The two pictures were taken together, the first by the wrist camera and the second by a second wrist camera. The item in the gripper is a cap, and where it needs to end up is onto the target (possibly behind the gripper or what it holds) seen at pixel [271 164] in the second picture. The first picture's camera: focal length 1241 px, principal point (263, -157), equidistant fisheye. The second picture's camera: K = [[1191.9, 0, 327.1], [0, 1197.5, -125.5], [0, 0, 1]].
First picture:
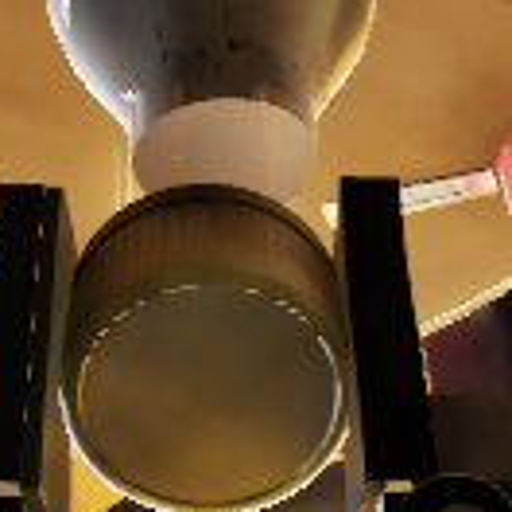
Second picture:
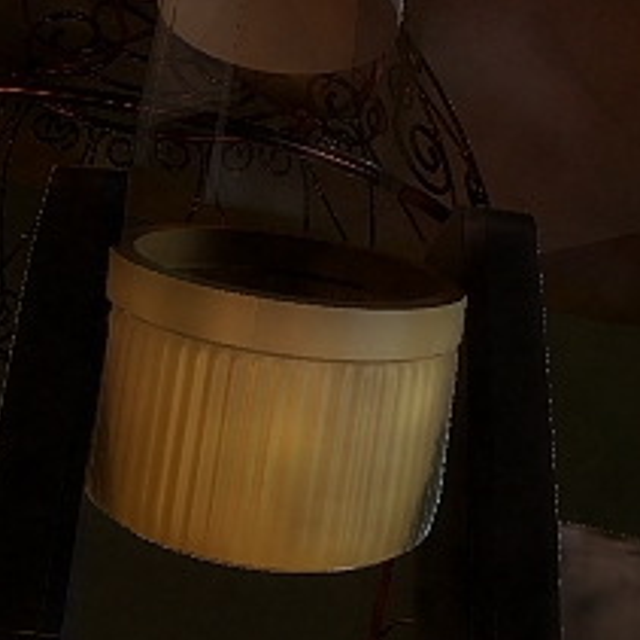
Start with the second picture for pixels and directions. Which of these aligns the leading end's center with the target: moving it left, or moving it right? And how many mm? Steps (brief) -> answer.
Leading end at (288, 261), target at (271, 164)
Gap along the axis ≈ 9.1 mm
Pushed straight on, it lands at (298, 167)
Its miss has a component of 27.0 px right
Scale that way ≈ 10.37 px/mm
Offset = 27.0 / 10.37 = 2.6 mm
Answer: left, 2.6 mm
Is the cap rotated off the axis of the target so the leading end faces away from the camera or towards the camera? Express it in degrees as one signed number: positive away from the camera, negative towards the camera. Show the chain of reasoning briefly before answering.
If it were straight, the cap would be seen about 72° from end-on
It's seen about 100° from end-on
Its rear end leans 100 - 72 = 28° away from the camera, so its leading end points towards the camera
Answer: -28
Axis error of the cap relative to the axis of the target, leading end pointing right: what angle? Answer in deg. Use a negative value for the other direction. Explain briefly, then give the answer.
Leading end at (288, 261)
20 mm back along its center line: (257, 490)
If it were straight, that would be at (263, 504)
The difference has a component of 6.6 px left
At about 11.65 px/mm, that's 6.6 / 11.65 = 0.6 mm
Its rear end leans asin(0.6 / 20) = 2° that way, so its leading end points right
Answer: 2
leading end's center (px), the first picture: (204, 311)
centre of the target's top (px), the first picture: (222, 250)
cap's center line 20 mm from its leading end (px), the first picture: (208, 399)
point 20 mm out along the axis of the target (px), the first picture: (231, 388)
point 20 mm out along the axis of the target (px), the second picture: (245, 383)
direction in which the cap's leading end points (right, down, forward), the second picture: [0.14, -0.98, 0.14]
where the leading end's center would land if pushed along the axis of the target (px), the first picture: (201, 251)
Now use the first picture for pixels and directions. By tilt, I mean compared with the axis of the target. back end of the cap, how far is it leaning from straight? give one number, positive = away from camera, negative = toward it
-29°
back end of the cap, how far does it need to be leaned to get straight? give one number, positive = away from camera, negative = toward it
+29°
